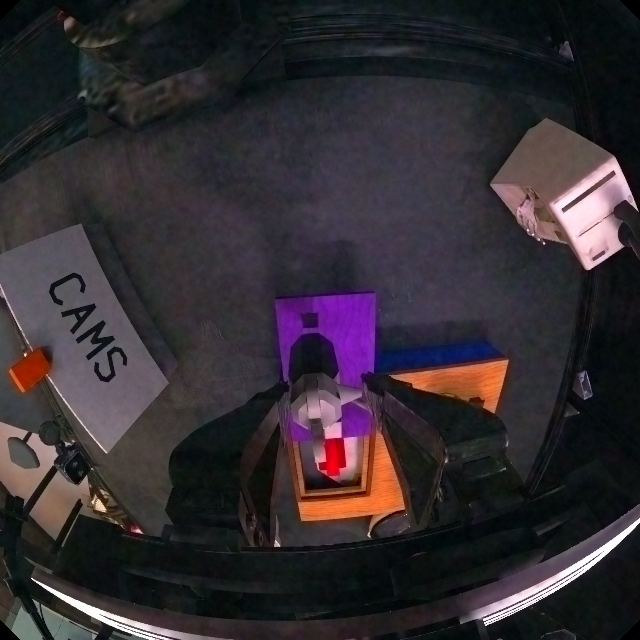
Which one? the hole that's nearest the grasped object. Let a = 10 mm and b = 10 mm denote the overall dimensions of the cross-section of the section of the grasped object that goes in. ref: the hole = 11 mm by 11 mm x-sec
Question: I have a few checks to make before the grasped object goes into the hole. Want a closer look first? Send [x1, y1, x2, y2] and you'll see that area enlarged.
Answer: [250, 290, 350, 390]
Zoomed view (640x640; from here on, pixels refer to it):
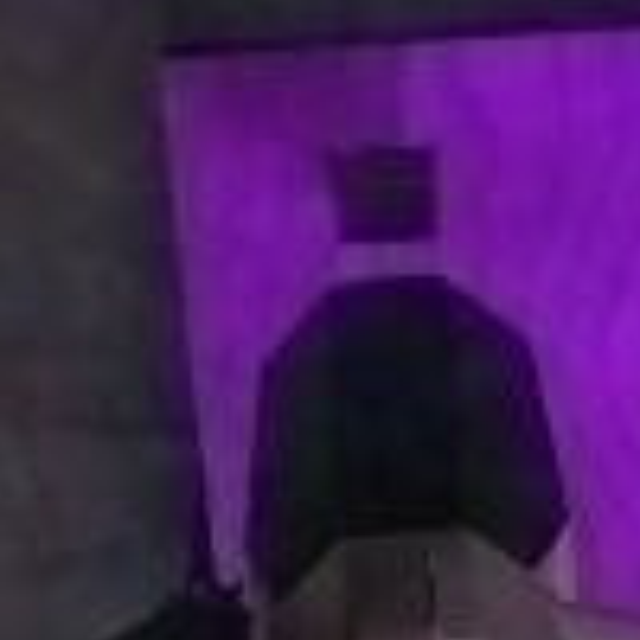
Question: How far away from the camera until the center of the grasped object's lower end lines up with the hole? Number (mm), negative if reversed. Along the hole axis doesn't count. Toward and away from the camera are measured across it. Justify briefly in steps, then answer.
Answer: Leading end at [393, 305], hole at [387, 195]
Gap along the axis ≈ 16.5 mm
Pushed straight in, it lands at [389, 246]
Its miss has a component of 50.8 px away from the camera
Scale that way ≈ 8.09 px/mm
Offset = 50.8 / 8.09 = 6.3 mm
Answer: -6.3
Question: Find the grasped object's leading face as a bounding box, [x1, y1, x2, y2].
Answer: [351, 266, 434, 342]
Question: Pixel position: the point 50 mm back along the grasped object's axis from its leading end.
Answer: [409, 538]
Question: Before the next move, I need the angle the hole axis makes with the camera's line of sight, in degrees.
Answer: 21 degrees
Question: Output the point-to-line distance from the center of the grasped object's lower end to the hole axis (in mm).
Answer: 6.3 mm
